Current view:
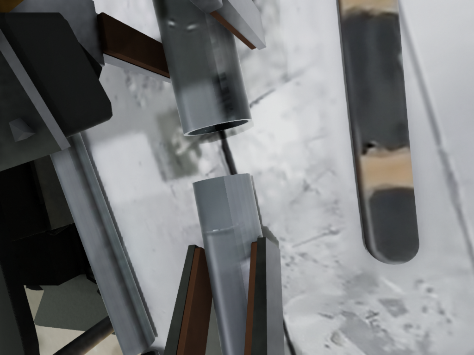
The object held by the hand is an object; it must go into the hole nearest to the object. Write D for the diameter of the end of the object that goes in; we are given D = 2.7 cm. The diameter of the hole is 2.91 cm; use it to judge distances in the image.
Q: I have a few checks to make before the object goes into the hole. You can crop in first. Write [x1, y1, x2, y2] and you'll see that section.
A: [80, 40, 350, 310]
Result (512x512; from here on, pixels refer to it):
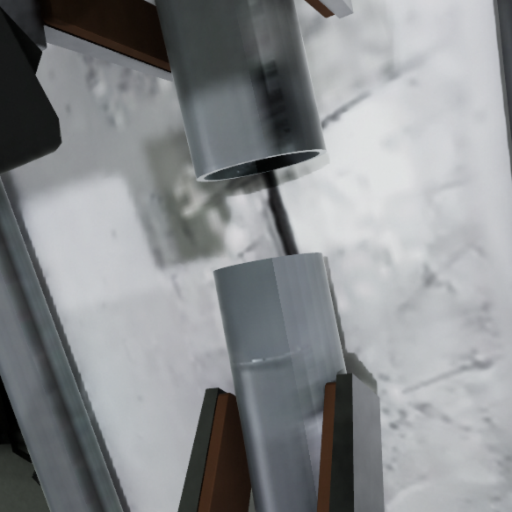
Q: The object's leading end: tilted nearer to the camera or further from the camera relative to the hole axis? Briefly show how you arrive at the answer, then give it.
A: If it were straight, the object would be seen about 94° from end-on
It's seen about 86° from end-on
Its rear end leans 94 - 86 = 8° nearer to the camera, so its leading end points further from the camera
Answer: Further
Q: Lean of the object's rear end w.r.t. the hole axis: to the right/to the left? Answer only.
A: Left
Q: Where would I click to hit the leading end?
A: [268, 262]
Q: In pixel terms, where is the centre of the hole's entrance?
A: [261, 164]
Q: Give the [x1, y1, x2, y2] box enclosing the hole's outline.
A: [203, 149, 318, 178]
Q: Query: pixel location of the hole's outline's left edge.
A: [203, 177]
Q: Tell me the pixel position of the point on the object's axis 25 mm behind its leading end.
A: [285, 364]
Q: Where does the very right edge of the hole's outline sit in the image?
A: [319, 151]
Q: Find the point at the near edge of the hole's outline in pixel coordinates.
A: [260, 157]
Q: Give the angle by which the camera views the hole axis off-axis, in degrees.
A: 84
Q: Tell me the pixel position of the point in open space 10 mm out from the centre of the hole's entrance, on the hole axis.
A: [270, 204]
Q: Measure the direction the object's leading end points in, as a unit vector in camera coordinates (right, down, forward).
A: [-0.17, -0.98, 0.07]
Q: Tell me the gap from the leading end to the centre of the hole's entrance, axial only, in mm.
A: 23.8
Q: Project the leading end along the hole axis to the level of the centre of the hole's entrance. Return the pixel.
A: [245, 166]
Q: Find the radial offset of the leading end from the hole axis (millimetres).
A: 5.4
